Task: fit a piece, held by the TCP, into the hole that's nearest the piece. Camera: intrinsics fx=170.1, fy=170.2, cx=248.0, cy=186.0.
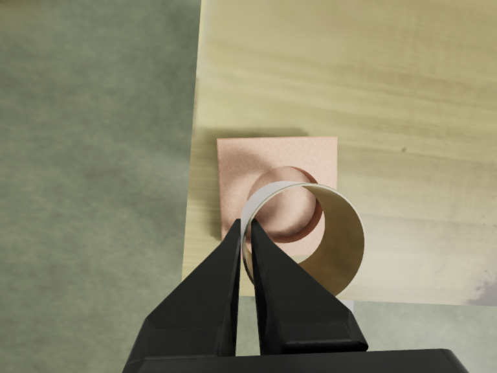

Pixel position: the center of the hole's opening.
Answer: (285,205)

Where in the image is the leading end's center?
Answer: (283,225)

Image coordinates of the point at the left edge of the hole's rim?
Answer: (246,205)

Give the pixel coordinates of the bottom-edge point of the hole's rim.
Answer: (285,243)

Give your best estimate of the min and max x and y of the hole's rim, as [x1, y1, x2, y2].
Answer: [246, 165, 323, 243]

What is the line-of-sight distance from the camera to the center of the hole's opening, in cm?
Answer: 18.1 cm

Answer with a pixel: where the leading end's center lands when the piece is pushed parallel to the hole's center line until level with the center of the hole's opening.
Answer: (277,218)

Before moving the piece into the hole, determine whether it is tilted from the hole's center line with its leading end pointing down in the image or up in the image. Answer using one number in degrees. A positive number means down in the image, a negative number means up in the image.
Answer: 2

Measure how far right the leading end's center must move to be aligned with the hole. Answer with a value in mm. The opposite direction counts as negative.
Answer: 8

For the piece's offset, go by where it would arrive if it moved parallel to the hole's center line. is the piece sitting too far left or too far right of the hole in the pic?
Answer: too far left

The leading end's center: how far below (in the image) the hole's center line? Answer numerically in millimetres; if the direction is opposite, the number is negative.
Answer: 13

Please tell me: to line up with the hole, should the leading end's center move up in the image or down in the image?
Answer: Up
